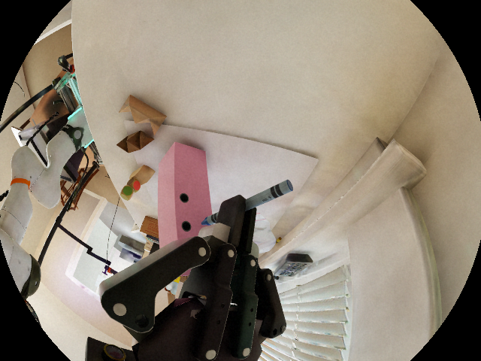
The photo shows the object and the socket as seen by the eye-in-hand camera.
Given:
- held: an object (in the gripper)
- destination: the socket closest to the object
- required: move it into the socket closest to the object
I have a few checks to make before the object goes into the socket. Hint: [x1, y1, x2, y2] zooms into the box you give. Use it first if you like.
[170, 180, 270, 280]
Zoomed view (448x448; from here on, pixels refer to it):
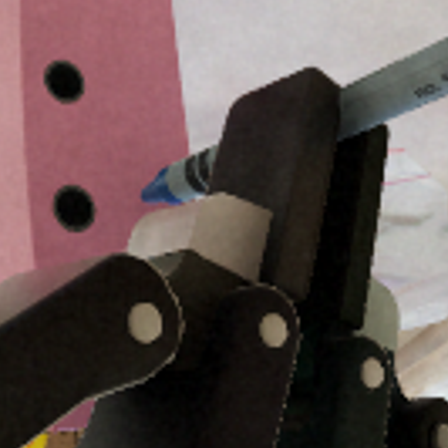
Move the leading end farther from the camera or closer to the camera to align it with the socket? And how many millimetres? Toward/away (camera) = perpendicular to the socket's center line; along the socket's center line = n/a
Closer, 6 mm
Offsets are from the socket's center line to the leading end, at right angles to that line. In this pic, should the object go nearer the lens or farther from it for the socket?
Nearer
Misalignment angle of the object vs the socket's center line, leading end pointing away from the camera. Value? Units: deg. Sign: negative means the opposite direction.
-5
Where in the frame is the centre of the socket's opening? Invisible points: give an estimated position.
[74, 208]
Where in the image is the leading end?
[143, 197]
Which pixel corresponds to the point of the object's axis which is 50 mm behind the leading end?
[321, 122]
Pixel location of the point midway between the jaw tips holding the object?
[307, 112]
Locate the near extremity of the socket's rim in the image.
[58, 214]
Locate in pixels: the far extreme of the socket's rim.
[89, 201]
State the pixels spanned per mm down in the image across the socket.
4.5
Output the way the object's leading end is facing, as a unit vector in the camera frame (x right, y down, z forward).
[-0.74, 0.41, 0.54]
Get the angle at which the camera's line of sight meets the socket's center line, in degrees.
30 deg
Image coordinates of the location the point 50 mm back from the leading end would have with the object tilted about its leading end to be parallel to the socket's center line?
[306, 128]
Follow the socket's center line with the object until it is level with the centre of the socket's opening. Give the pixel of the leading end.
[101, 214]
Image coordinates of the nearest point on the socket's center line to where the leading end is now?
[114, 190]
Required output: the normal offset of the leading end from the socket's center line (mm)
7 mm
